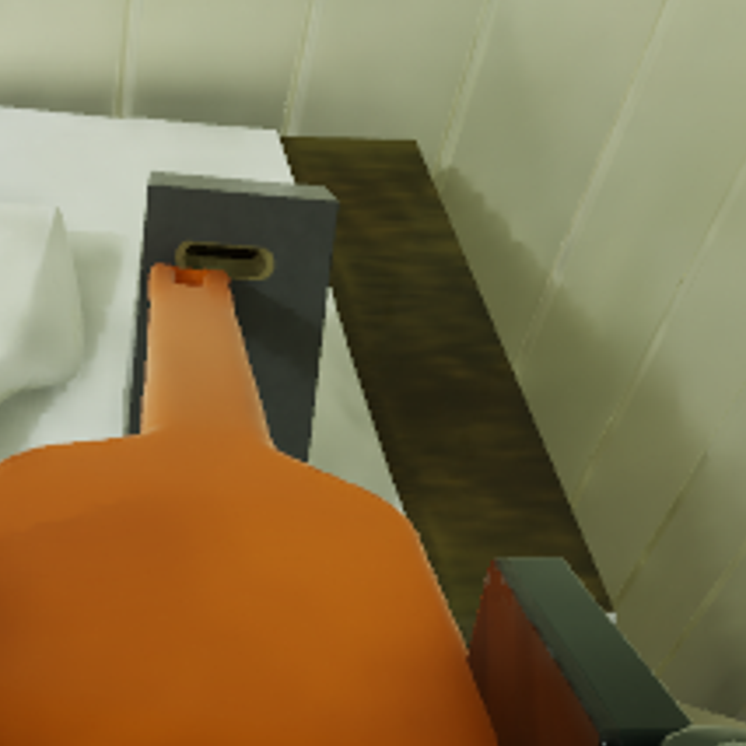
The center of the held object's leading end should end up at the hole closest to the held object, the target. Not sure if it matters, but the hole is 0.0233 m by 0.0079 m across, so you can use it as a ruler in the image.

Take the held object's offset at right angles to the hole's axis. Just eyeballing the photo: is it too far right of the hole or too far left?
It's too far left.
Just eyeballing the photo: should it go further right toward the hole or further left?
It should go further right.
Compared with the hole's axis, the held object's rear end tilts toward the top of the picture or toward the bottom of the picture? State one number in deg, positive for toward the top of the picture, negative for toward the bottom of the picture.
1
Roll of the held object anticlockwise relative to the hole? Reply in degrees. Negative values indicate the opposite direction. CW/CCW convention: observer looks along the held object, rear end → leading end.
-1
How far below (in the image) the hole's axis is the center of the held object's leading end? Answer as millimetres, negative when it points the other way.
4
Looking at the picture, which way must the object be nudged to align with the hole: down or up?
Up
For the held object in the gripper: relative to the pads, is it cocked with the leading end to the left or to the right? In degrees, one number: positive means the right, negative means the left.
-2
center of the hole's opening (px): (224, 261)
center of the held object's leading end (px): (189, 277)
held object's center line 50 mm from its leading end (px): (191, 312)
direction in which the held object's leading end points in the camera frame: [-0.03, -0.24, 0.97]
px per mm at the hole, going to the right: 3.6
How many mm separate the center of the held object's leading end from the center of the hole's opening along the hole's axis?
Unclear when looking along the axis: roughly 0 to 11 mm. A side view would settle it.
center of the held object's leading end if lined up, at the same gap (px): (225, 262)
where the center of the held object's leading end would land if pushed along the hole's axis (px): (189, 276)
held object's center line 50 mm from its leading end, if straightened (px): (191, 315)
